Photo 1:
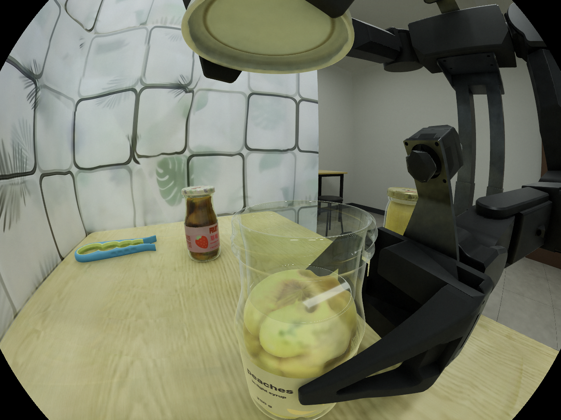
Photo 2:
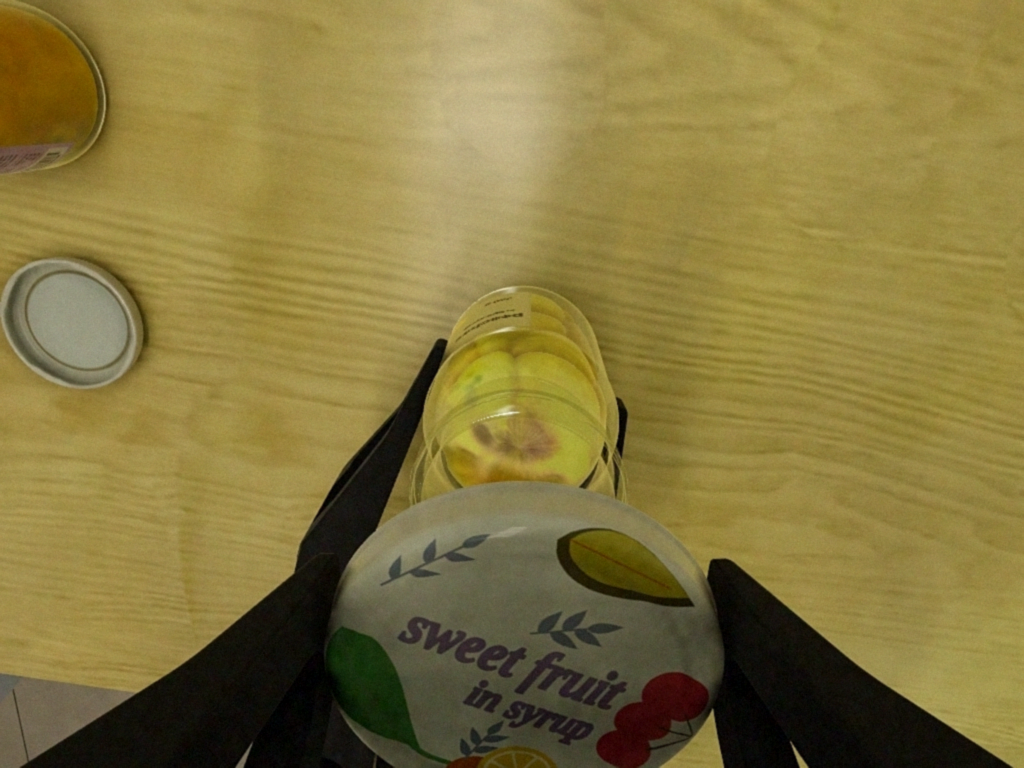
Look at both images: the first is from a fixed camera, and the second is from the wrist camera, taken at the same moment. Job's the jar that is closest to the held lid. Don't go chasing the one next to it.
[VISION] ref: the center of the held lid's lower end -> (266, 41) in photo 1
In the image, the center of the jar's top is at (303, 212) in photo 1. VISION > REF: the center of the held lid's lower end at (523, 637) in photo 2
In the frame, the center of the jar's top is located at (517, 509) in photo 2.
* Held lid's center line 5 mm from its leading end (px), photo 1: (267, 30)
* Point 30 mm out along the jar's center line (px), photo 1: (304, 131)
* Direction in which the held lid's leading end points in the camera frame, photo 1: [-0.07, 0.98, 0.18]
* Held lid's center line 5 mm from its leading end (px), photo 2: (522, 663)
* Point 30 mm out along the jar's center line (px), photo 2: (515, 585)
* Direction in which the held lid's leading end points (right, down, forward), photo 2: [0.02, -0.45, 0.89]
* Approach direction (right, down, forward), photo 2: [0.02, -0.36, 0.93]
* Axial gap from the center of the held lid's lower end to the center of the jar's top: 63 mm
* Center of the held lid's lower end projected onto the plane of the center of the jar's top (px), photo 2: (525, 454)
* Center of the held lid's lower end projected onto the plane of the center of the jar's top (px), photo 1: (267, 218)

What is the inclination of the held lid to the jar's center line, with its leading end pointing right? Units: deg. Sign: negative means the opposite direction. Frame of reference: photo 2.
0.1

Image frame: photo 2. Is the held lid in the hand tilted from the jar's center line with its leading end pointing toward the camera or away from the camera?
Toward

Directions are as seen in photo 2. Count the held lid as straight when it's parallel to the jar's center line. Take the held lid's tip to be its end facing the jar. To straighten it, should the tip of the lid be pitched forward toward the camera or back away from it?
The tip should be pitched back away from the camera.

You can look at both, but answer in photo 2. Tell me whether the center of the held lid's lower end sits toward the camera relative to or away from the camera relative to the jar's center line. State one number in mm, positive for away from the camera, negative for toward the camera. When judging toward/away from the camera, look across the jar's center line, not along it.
-15

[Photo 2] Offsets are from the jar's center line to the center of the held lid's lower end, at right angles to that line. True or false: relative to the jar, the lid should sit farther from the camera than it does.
True

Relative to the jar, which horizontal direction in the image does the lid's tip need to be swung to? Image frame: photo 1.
Right

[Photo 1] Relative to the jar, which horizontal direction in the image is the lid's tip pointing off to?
Left
